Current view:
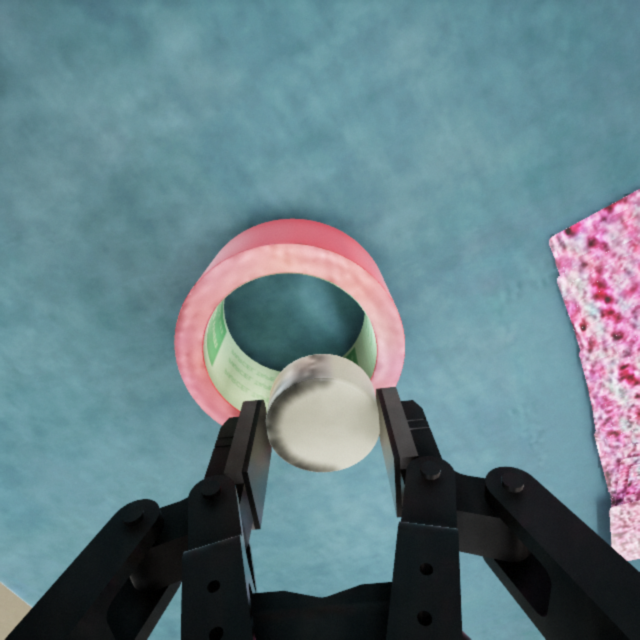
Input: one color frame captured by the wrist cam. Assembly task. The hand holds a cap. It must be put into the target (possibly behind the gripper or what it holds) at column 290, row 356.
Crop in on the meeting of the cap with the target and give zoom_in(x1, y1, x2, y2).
zoom_in(110, 120, 470, 480)
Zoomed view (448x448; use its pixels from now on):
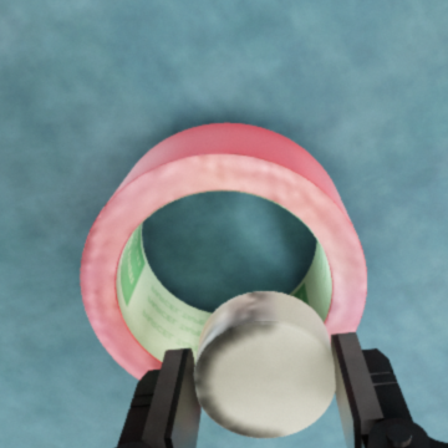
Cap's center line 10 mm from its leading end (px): (264, 366)
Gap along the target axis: 25 mm
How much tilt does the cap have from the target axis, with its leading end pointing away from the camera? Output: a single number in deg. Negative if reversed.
+1
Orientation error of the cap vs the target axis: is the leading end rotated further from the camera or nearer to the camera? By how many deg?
1° further
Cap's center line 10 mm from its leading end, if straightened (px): (264, 367)
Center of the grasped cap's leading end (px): (264, 347)
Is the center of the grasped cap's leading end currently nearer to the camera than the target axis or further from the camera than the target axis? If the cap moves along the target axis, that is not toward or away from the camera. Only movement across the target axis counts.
Further
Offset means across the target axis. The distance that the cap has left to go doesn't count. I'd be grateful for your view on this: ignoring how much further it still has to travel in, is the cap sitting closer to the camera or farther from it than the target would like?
farther
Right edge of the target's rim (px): (332, 296)
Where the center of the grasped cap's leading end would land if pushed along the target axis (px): (262, 307)
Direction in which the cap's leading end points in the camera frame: [-0.01, -0.39, 0.92]
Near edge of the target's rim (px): (226, 189)
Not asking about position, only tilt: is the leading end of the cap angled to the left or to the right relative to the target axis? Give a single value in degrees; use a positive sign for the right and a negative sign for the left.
0
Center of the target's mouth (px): (224, 293)
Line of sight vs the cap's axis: 34°
